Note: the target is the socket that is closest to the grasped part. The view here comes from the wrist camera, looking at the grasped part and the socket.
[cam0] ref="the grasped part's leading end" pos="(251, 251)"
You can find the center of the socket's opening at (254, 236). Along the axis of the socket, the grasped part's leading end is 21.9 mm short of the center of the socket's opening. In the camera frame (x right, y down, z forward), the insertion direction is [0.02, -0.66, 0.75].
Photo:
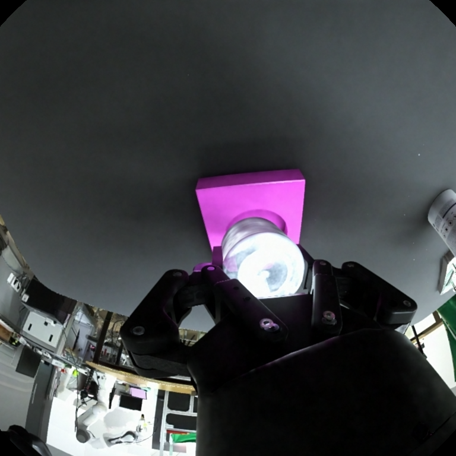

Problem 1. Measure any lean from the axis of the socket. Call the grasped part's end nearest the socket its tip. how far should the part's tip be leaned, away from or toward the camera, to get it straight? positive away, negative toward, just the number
-27°
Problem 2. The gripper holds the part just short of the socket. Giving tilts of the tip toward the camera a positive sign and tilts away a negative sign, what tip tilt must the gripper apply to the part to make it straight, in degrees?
+27°
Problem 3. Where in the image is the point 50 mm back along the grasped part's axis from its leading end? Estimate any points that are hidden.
(262, 277)
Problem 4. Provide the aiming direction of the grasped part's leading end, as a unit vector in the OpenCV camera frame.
[-0.04, -0.24, 0.97]
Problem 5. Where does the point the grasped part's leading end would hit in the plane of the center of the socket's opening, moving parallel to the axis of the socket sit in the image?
(250, 234)
